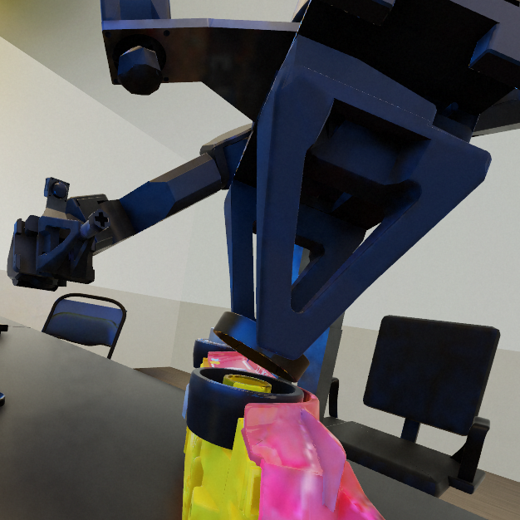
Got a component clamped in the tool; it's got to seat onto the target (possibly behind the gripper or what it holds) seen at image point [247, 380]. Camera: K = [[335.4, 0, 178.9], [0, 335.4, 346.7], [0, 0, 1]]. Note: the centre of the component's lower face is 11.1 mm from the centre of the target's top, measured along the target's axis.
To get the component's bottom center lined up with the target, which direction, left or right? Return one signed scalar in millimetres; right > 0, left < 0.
-0.4
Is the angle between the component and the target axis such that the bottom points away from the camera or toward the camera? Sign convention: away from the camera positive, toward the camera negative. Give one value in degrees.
-14
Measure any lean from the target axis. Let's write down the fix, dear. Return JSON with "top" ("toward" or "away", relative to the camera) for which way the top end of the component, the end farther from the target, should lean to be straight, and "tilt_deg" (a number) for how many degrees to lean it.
{"top": "toward", "tilt_deg": 14}
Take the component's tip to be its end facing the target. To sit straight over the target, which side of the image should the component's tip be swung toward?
Right
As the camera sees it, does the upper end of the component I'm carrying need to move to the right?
No
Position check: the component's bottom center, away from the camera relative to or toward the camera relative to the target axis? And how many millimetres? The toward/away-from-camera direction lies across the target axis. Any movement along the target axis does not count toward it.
Can't tell exactly from this view: somewhere between 11.0 mm toward and 1.0 mm toward. I'd look again from closer, or from another side.
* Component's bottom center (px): (253, 356)
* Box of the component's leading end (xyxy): [212, 329, 296, 383]
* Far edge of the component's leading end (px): (248, 359)
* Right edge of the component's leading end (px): (296, 383)
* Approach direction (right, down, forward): [-0.16, 0.98, 0.12]
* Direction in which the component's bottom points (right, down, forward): [-0.55, 0.84, -0.02]
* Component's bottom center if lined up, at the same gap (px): (252, 354)
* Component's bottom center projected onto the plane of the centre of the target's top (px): (248, 383)
